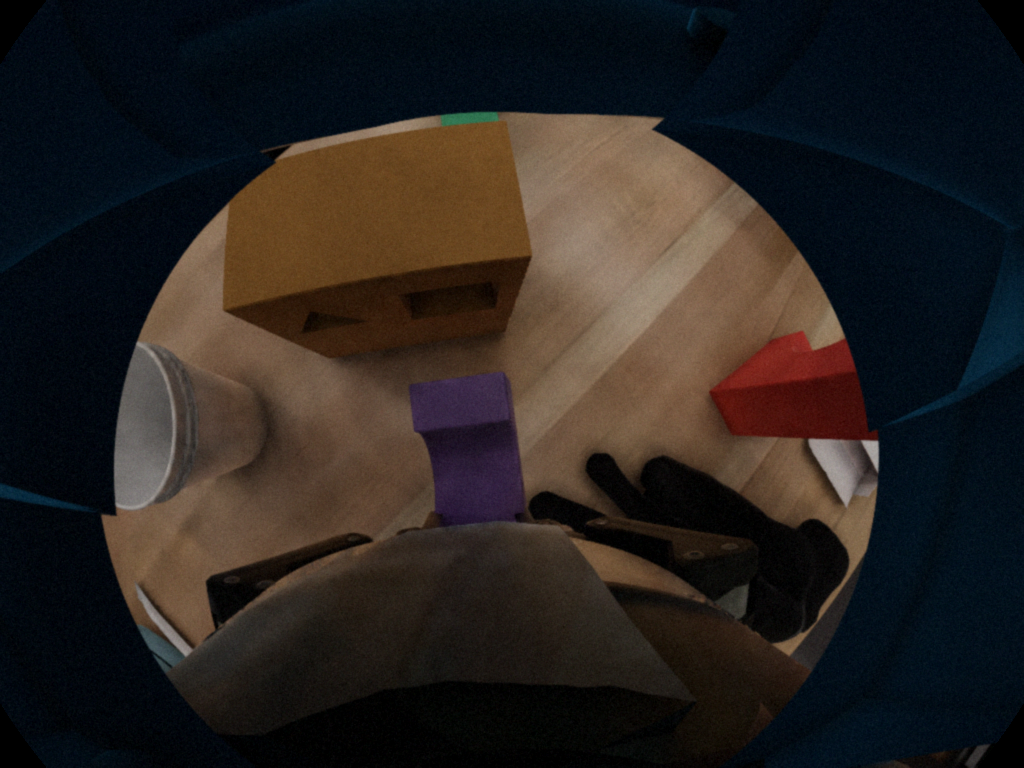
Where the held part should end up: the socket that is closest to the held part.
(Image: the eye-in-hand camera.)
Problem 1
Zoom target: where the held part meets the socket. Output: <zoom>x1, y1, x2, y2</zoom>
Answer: <zoom>270, 220, 640, 590</zoom>
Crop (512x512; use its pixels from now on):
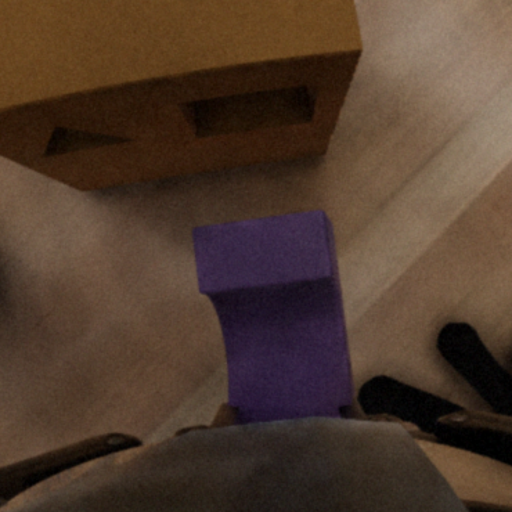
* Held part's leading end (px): (267, 223)
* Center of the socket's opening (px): (251, 113)
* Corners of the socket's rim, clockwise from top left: (176, 103), (319, 83), (312, 122), (197, 138)
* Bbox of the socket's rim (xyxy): [176, 83, 319, 138]
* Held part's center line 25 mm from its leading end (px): (278, 304)
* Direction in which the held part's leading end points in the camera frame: [-0.13, -0.99, 0.08]
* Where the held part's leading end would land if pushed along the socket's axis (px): (253, 118)
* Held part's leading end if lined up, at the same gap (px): (266, 221)
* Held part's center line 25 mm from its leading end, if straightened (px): (280, 304)
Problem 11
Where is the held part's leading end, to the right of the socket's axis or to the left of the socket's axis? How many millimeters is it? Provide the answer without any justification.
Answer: 0.3 mm right
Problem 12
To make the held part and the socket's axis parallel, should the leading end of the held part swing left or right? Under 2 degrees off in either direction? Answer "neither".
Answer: neither
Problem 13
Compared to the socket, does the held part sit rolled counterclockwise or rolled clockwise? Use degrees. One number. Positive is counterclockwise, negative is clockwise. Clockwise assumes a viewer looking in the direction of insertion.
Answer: 8
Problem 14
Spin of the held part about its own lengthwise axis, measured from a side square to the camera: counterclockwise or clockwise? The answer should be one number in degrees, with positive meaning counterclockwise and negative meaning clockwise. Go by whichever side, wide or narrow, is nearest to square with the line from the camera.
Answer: 9
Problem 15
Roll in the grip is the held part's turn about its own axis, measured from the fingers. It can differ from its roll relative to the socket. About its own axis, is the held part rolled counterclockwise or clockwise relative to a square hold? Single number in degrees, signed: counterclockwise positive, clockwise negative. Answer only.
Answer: 8
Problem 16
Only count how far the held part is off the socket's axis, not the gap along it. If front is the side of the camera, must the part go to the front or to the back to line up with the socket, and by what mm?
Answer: To the front, 5.9 mm.
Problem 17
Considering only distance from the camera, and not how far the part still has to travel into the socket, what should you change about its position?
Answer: Move it closer to the camera
